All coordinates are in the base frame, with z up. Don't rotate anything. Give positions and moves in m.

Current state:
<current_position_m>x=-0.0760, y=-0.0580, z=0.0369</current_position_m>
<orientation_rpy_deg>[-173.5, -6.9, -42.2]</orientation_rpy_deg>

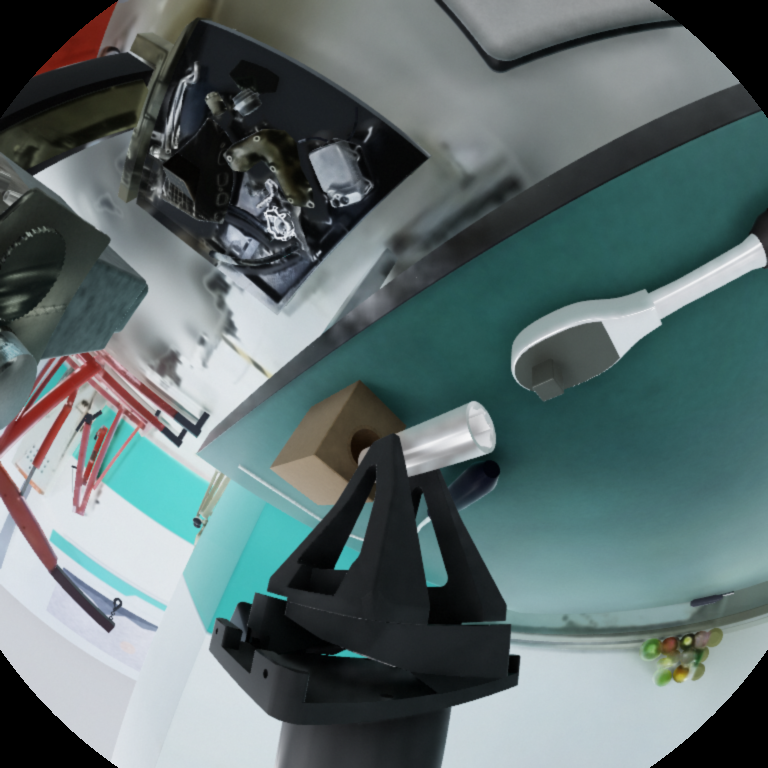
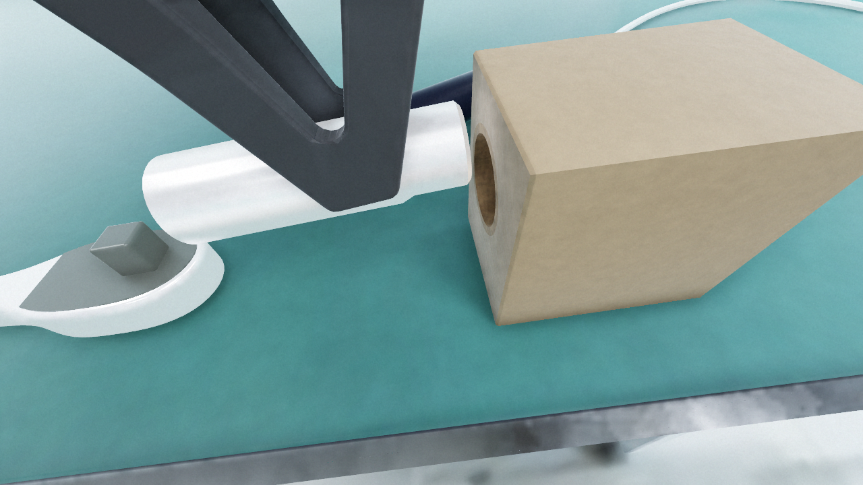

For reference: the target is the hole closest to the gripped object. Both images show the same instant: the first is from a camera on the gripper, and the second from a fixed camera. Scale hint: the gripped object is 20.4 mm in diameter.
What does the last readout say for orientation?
[-173.5, -6.9, -42.2]

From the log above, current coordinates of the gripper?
x=-0.0760, y=-0.0580, z=0.0369
